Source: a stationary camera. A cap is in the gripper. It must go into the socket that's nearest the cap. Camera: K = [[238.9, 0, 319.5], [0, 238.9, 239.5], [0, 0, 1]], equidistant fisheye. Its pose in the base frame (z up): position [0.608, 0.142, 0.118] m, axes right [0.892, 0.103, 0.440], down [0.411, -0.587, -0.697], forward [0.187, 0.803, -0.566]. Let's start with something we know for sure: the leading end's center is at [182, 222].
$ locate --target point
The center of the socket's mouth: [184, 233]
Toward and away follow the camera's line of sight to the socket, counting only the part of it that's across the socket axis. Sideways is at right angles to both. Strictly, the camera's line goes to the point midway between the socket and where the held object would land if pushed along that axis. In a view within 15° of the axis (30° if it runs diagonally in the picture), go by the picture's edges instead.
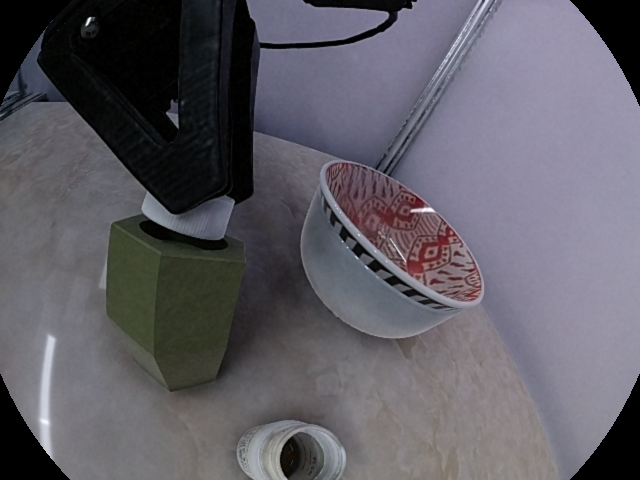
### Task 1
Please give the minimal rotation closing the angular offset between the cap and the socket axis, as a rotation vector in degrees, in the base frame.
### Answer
[1, -5, 3]
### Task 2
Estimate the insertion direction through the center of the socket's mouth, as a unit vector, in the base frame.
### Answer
[0.13, -0.51, -0.85]
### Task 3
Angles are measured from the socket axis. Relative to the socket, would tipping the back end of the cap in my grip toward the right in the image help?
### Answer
No
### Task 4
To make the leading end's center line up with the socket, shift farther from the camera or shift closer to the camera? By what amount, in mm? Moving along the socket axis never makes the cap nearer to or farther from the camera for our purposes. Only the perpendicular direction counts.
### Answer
2 mm farther
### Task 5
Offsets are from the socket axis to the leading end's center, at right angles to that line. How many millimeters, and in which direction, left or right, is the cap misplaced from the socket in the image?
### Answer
1 mm, left
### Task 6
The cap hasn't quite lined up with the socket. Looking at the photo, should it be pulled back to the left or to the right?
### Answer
It should be pulled back to the right.
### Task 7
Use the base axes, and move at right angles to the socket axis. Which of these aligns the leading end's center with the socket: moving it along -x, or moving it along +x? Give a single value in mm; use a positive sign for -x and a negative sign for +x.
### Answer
0
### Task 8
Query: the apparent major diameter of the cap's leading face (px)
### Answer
87
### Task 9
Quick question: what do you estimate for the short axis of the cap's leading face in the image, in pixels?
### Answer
19
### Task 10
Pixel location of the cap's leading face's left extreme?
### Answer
[142, 207]
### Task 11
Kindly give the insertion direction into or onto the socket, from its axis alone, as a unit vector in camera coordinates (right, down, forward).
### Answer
[-0.31, 0.95, 0.10]
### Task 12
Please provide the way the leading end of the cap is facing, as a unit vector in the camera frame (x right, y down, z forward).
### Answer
[-0.40, 0.91, 0.07]
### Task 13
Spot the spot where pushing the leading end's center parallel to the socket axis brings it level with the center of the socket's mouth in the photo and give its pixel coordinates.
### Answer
[179, 233]
